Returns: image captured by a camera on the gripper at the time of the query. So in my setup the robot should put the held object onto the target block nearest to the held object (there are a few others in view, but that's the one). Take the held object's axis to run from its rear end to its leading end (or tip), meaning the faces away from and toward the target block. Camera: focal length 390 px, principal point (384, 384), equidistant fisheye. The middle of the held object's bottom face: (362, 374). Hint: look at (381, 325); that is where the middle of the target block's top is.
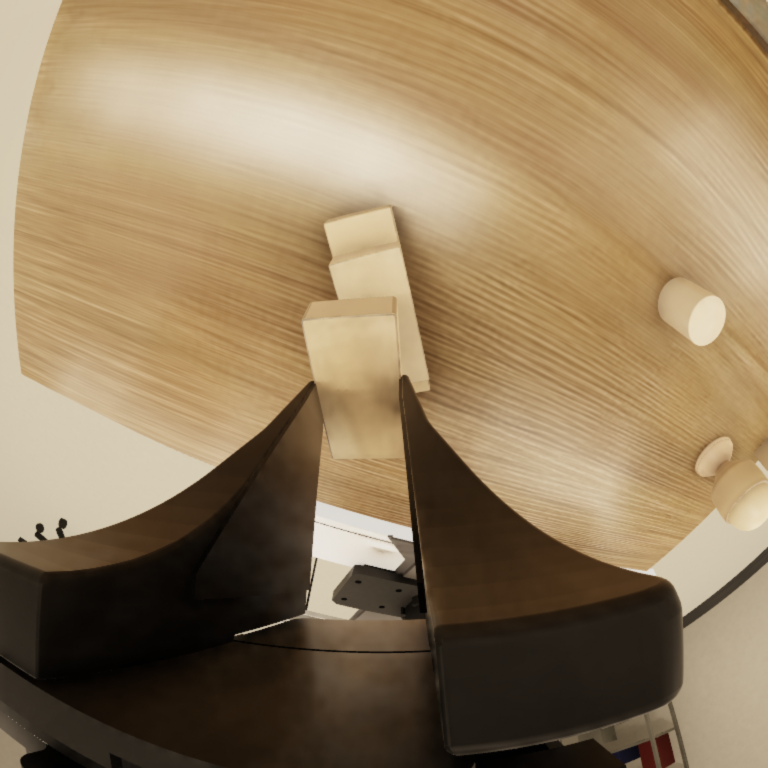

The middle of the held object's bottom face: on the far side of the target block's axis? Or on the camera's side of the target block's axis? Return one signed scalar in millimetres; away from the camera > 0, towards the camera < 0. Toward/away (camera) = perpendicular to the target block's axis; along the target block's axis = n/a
10.0

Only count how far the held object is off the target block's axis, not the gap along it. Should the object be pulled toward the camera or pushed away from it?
pulled

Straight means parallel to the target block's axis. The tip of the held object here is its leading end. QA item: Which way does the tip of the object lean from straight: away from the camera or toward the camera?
The tip leans 3° toward the camera.

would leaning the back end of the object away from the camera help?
no

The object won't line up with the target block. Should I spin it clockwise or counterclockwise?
Spin it 9° counterclockwise.

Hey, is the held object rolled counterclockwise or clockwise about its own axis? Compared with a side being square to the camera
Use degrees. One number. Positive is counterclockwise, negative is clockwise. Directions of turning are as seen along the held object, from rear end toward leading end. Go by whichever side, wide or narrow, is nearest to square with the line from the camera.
14
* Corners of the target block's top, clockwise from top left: (326, 263), (400, 246), (430, 380), (365, 393)
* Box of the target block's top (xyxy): [326, 246, 430, 393]
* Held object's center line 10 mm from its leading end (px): (359, 390)
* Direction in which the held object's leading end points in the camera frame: [0.04, -0.56, 0.83]
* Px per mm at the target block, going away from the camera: 2.2
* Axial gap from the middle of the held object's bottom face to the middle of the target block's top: 25.1 mm
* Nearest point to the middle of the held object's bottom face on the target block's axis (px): (380, 352)
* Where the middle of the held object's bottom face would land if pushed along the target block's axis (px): (365, 345)
